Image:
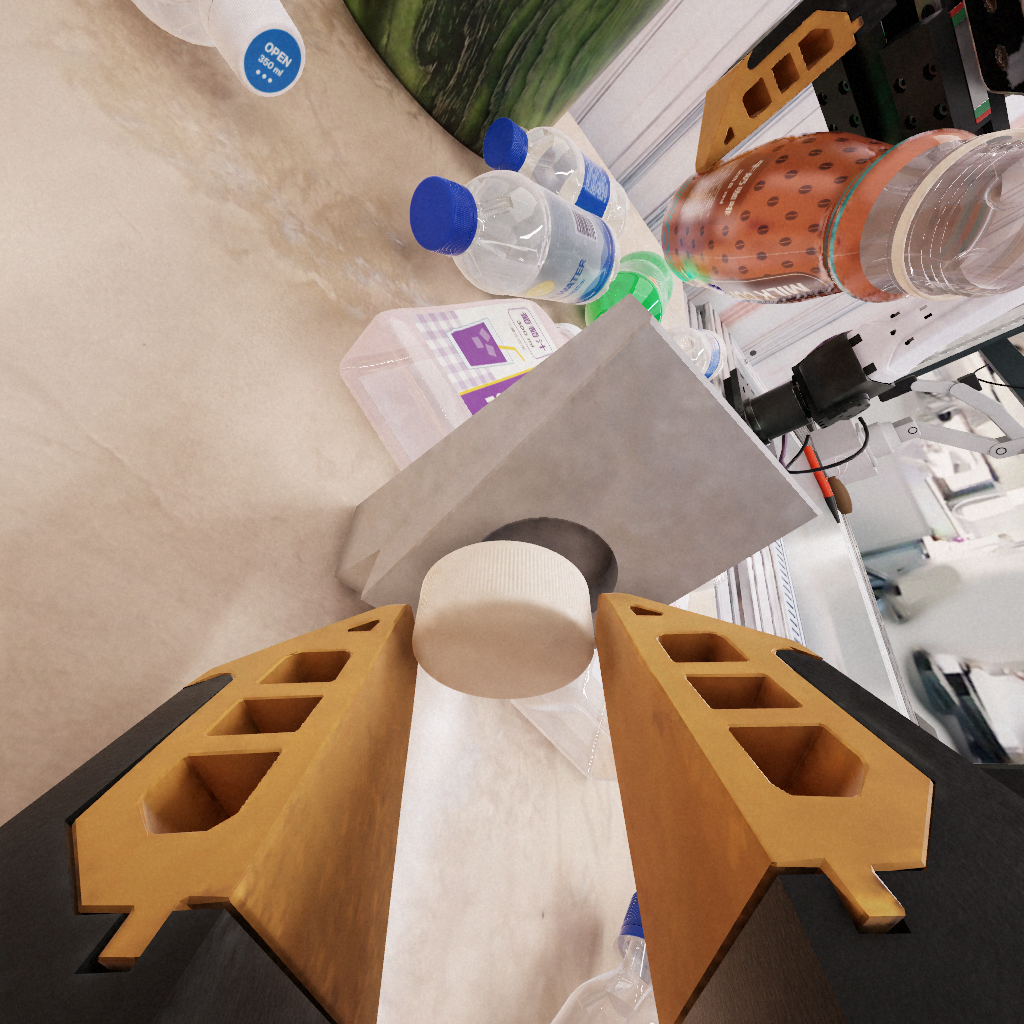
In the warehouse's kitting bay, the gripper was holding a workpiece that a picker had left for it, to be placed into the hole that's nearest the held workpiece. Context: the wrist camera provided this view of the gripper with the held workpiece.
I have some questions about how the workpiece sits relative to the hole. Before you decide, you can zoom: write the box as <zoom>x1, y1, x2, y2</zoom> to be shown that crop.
<zoom>290, 390, 680, 780</zoom>
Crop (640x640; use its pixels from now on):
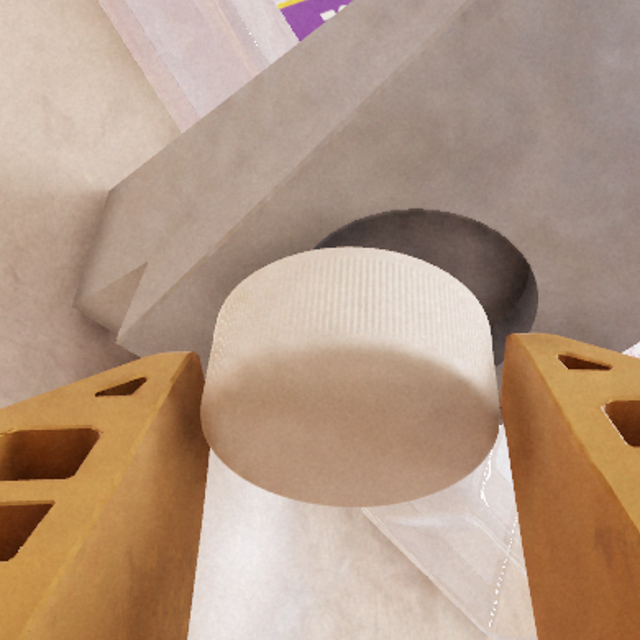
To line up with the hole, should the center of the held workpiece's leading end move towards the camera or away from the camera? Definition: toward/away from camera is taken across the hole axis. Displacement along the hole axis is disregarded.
Away
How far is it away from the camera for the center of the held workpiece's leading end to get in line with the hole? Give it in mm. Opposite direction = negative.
4.9
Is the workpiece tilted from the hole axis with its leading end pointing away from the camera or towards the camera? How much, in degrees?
Towards, 4 deg
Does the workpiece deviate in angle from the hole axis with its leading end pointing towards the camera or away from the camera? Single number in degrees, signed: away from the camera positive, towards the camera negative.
-4
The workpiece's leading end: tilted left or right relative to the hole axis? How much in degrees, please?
Left, 1 deg
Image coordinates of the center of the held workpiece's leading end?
[353, 345]
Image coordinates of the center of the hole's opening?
[413, 308]
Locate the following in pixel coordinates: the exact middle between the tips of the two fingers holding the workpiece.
[349, 378]
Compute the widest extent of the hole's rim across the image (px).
246 px
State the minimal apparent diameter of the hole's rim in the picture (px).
179 px
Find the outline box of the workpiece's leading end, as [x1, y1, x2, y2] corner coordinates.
[216, 245, 489, 423]
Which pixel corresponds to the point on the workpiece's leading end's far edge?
[355, 423]
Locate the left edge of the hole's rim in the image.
[291, 305]
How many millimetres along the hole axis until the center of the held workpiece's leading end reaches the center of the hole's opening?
12.3 mm
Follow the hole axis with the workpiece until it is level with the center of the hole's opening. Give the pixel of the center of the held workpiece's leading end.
[356, 282]
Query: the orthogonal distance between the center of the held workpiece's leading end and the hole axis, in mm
9.7 mm
